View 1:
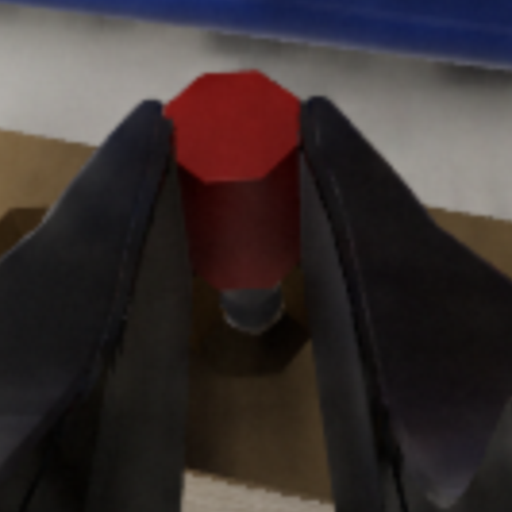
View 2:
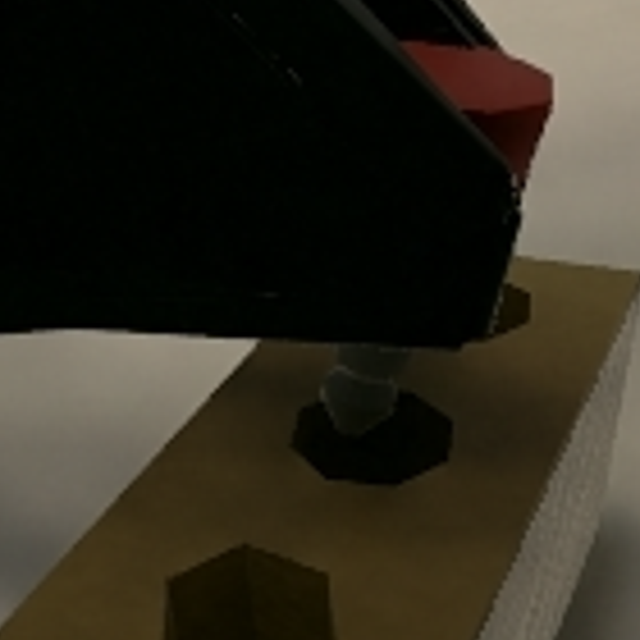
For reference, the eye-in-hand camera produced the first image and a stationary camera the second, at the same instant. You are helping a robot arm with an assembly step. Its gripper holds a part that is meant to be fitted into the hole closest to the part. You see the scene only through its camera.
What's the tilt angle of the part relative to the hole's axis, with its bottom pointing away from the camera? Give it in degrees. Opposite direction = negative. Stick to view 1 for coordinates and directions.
-13

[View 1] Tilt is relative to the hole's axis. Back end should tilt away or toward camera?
toward

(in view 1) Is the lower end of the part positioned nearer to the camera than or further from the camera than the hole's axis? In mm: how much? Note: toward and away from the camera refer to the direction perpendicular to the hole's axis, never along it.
1.8 mm nearer
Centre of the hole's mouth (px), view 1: [248, 310]
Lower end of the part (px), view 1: [255, 324]
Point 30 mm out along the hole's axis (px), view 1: [228, 192]
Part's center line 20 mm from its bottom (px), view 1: [240, 203]
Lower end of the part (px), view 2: [348, 428]
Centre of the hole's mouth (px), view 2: [370, 433]
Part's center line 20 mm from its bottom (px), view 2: [408, 227]
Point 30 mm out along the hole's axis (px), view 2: [365, 96]
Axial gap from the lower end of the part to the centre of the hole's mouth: 0.8 mm
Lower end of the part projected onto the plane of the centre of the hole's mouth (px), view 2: [349, 435]
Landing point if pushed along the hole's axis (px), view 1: [255, 326]
